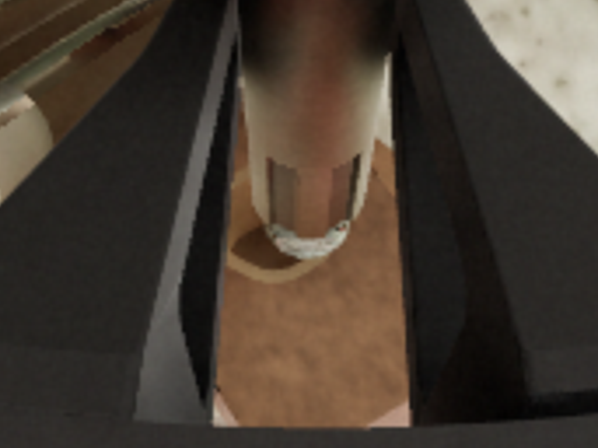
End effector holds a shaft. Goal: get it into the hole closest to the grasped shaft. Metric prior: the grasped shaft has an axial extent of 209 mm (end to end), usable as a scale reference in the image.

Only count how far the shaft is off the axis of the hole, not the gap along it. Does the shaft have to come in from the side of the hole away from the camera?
No
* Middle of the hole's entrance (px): (273, 219)
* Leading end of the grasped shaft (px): (306, 220)
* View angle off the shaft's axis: 22°
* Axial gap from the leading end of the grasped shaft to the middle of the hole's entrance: 9.7 mm
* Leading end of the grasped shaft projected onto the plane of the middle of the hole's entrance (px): (305, 237)
